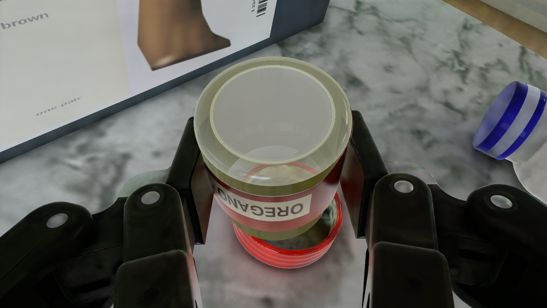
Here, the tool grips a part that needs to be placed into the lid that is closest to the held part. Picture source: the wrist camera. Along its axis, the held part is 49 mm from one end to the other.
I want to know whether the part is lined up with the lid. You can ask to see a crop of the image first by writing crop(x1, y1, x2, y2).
crop(110, 68, 350, 308)
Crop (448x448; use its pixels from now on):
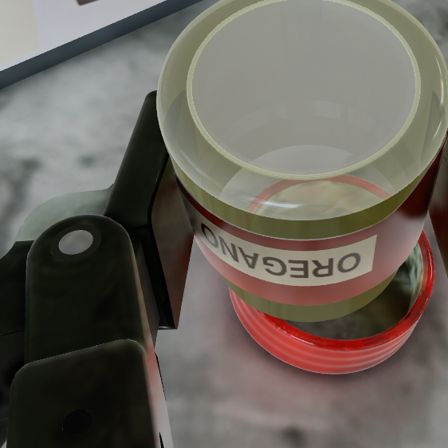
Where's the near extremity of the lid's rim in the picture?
(309, 335)
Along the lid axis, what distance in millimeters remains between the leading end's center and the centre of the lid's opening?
7.8 mm
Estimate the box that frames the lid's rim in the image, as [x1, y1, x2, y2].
[243, 176, 427, 339]
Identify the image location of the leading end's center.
(308, 227)
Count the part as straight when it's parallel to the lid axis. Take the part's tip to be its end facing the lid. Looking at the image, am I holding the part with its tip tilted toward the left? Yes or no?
No
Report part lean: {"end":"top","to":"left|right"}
{"end":"top","to":"left"}
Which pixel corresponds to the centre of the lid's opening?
(336, 251)
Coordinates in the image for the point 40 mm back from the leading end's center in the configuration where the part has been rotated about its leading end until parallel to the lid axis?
(349, 92)
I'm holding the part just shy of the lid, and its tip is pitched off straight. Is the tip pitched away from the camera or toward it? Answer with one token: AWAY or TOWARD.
AWAY
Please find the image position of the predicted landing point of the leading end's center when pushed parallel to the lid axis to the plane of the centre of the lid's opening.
(301, 247)
